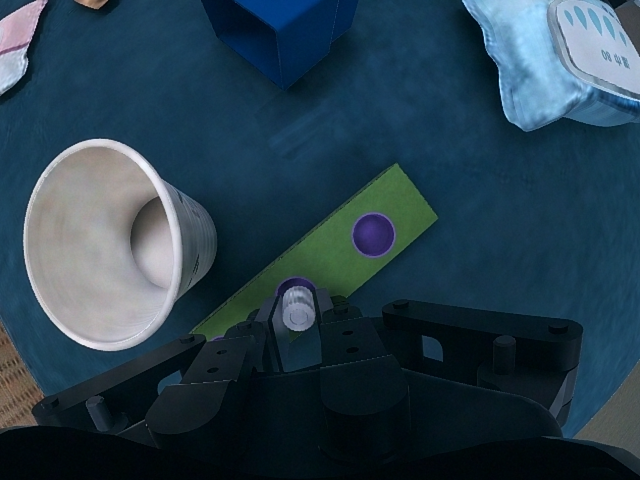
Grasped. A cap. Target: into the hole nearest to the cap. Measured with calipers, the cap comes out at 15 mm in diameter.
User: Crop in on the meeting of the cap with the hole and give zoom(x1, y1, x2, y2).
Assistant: zoom(230, 250, 330, 350)
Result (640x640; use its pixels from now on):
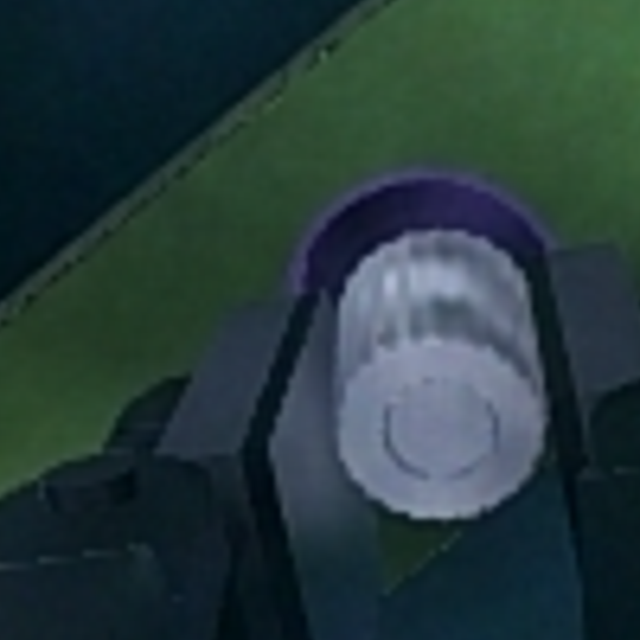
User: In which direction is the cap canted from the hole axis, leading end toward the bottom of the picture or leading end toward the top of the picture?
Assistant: up
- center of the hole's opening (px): [428, 312]
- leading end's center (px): [439, 321]
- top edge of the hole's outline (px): [426, 179]
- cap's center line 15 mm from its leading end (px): [439, 412]
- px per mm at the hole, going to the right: 13.4
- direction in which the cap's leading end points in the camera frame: [-0.06, -0.22, 0.97]
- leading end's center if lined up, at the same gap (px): [428, 318]
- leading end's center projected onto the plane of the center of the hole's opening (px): [439, 315]
